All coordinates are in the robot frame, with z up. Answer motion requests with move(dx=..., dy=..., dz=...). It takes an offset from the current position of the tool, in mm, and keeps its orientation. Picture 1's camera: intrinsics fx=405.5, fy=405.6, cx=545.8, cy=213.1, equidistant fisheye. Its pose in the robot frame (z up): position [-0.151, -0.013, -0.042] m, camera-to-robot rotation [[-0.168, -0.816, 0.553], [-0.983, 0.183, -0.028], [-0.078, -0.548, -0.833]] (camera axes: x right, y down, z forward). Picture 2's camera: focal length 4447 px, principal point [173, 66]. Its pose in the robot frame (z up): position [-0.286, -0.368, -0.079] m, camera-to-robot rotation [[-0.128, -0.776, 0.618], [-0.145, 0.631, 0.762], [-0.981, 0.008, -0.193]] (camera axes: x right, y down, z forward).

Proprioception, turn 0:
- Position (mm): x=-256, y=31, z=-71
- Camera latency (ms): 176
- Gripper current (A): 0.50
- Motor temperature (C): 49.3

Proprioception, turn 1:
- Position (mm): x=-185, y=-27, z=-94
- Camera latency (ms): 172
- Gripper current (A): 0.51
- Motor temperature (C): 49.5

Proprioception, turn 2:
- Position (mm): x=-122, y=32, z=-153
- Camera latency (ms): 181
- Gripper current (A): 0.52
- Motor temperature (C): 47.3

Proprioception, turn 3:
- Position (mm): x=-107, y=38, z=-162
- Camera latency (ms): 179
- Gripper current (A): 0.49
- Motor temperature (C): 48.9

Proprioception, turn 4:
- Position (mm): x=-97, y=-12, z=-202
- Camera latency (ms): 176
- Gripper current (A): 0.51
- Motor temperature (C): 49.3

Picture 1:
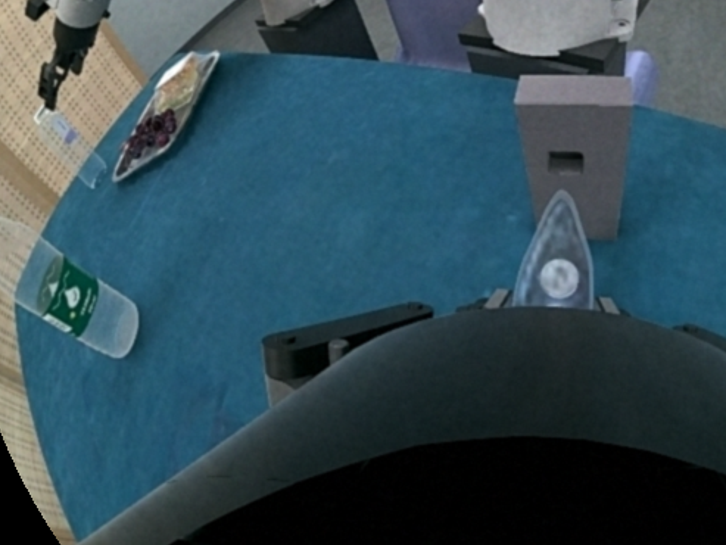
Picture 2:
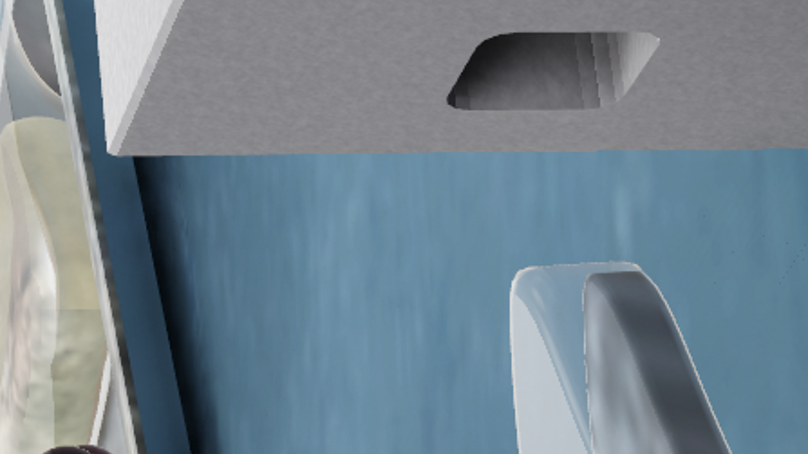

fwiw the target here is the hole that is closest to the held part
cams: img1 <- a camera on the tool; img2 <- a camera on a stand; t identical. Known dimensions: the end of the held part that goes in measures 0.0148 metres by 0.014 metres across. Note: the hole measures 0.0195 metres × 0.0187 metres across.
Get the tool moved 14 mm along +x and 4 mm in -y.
move(dx=14, dy=-4, dz=0)
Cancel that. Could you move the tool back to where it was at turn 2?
move(dx=-25, dy=44, dz=49)
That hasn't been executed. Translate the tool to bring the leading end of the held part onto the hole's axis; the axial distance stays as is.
move(dx=0, dy=0, dz=0)
